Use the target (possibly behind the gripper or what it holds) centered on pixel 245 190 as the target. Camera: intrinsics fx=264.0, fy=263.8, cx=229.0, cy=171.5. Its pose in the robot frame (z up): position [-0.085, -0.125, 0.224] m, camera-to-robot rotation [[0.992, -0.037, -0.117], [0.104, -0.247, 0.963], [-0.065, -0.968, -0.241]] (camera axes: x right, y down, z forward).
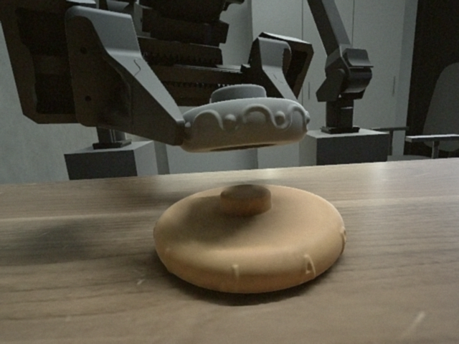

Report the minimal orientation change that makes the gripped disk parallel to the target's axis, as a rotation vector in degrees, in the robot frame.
[12, 3, 0]

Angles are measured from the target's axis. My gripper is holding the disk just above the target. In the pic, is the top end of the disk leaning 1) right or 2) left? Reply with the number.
2

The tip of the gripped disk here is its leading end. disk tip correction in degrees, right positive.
-2

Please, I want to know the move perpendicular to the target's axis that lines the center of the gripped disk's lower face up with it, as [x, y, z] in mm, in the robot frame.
[-0.3, 4.1, 0.0]

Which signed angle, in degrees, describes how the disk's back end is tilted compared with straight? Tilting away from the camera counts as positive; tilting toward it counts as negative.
+12°

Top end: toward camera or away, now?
away

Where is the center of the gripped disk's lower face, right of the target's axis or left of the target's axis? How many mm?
0 mm

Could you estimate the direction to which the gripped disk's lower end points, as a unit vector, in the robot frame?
[0.05, -0.20, -0.98]
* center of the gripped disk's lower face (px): [242, 147]
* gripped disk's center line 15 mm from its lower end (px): [240, 115]
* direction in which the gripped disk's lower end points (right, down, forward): [0.09, 1.00, 0.04]
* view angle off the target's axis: 72 degrees
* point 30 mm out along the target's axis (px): [241, 131]

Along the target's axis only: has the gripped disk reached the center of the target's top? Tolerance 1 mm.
no
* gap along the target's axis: 23 mm
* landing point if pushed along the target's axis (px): [245, 193]
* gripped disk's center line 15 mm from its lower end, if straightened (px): [241, 115]
